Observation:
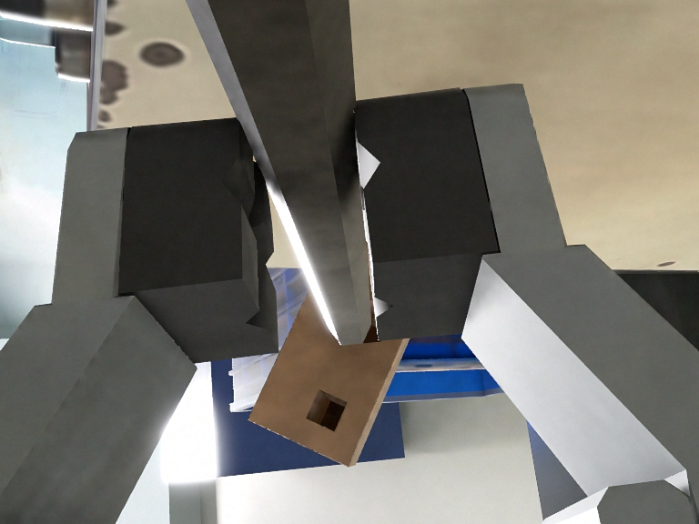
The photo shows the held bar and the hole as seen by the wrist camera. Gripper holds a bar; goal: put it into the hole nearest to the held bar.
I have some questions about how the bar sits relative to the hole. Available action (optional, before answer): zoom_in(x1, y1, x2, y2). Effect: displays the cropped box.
zoom_in(300, 290, 430, 420)
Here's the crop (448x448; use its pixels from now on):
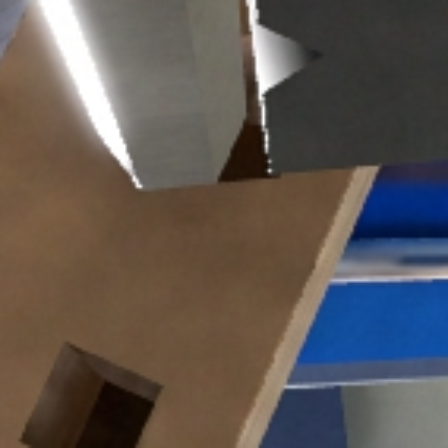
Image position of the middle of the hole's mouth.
(228, 109)
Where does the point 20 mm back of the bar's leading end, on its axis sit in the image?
(158, 68)
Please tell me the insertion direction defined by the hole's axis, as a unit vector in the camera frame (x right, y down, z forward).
[0.05, 0.27, 0.96]
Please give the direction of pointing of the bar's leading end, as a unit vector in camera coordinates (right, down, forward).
[0.04, 0.26, 0.97]
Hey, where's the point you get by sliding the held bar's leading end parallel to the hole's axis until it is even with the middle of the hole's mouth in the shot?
(182, 156)
